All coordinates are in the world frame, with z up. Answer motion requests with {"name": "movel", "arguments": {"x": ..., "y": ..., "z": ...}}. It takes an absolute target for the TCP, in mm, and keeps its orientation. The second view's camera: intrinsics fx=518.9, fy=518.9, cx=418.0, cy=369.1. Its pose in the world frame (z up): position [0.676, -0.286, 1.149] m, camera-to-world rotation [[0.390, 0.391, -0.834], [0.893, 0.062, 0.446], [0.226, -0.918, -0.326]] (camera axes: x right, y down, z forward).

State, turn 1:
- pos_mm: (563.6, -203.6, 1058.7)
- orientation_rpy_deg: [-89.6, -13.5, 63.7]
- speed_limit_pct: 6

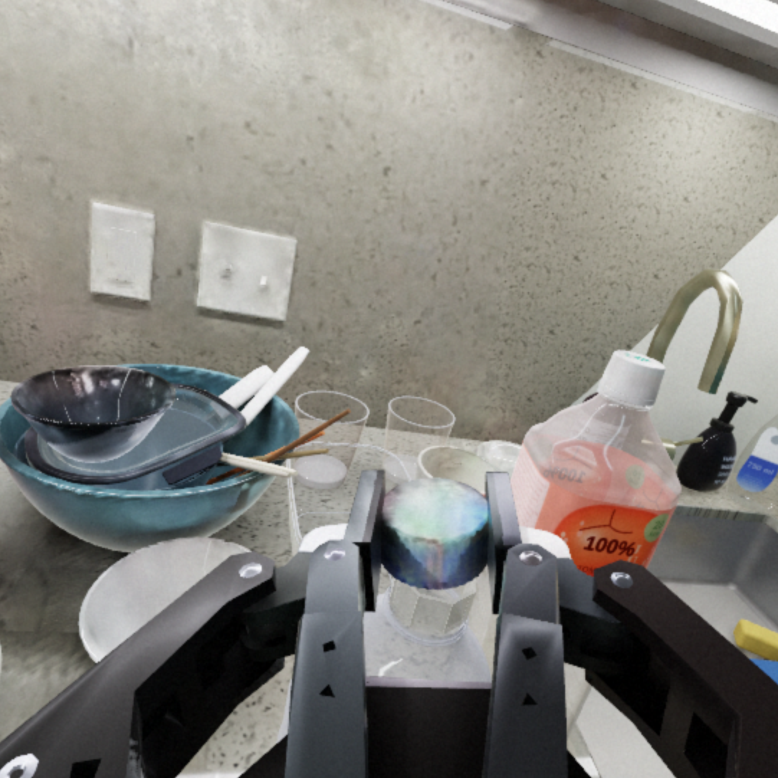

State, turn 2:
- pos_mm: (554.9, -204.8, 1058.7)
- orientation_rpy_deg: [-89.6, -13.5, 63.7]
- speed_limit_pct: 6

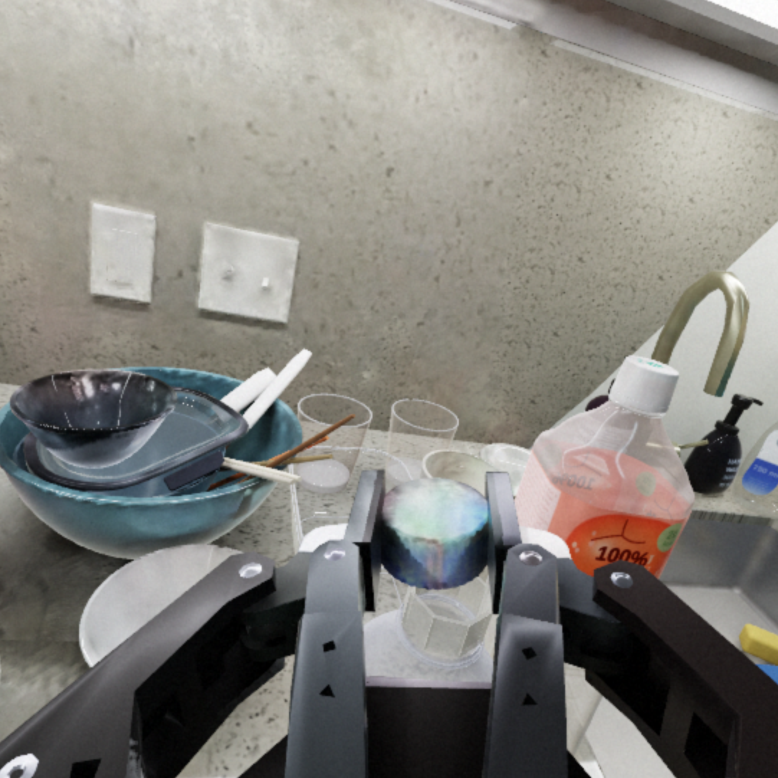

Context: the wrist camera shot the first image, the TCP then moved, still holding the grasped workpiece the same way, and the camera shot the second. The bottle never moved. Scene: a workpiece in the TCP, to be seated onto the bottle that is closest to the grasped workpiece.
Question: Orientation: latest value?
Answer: [-89.6, -13.5, 63.7]
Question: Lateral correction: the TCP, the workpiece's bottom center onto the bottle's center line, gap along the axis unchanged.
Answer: {"name": "movel", "arguments": {"x": 556.6, "y": -194.9, "z": 1058.7}}
